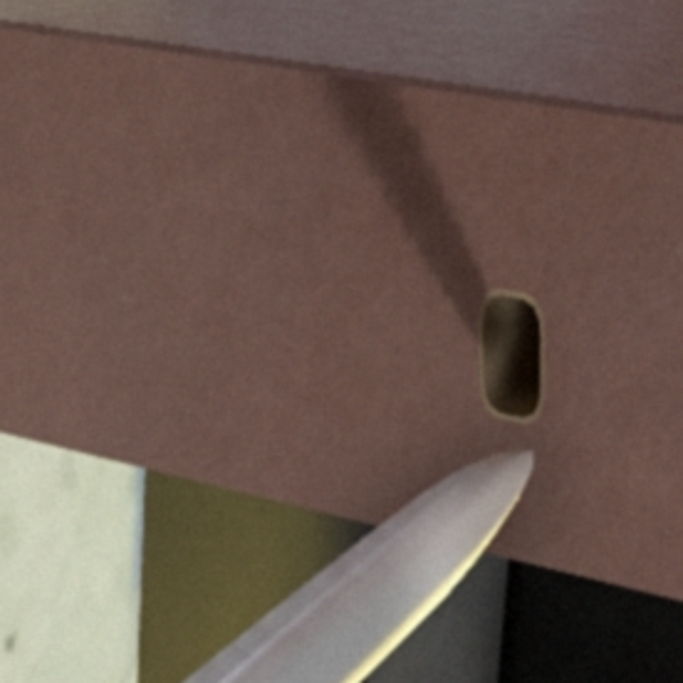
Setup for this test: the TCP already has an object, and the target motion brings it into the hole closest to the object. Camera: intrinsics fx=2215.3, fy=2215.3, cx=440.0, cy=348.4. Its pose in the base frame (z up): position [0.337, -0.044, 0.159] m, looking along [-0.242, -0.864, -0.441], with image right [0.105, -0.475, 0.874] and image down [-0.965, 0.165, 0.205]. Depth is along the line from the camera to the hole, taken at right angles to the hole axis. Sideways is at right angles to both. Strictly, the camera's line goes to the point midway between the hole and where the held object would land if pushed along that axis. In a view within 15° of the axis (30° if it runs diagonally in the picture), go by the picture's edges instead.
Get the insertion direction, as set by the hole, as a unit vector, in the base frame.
[0.18, -0.98, 0.00]
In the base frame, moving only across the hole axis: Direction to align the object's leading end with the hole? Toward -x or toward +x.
+x
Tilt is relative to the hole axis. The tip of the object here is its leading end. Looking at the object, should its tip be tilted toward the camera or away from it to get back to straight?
toward
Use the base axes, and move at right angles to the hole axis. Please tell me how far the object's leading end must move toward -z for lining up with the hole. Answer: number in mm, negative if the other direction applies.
2.5
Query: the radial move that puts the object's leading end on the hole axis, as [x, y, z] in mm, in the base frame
[4.0, 0.7, -2.5]
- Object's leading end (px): (530, 458)
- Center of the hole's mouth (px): (511, 356)
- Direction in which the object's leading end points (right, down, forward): [0.40, -0.28, 0.87]
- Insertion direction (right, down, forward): [0.49, -0.34, 0.81]
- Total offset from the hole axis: 4.8 mm
